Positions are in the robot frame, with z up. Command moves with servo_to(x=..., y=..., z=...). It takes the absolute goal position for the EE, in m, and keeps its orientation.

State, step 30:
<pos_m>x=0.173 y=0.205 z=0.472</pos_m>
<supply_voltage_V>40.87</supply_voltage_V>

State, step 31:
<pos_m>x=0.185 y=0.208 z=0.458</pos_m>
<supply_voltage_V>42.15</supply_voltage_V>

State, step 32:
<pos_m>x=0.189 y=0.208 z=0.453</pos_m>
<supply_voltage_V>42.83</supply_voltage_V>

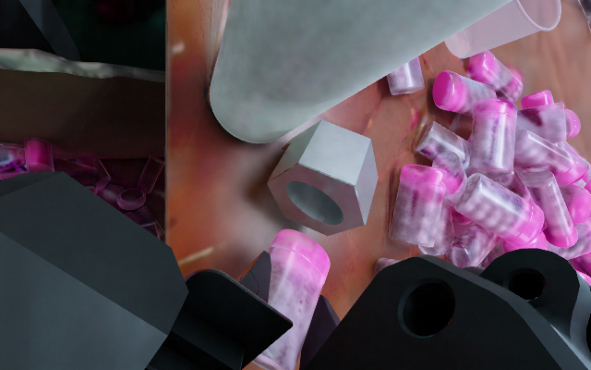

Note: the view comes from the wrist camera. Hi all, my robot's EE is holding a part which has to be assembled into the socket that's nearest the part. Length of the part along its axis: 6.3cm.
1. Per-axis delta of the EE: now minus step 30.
x=0.016 y=0.003 z=-0.019
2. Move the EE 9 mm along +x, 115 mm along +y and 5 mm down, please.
servo_to(x=0.198, y=0.323, z=0.448)
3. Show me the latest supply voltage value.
42.83 V
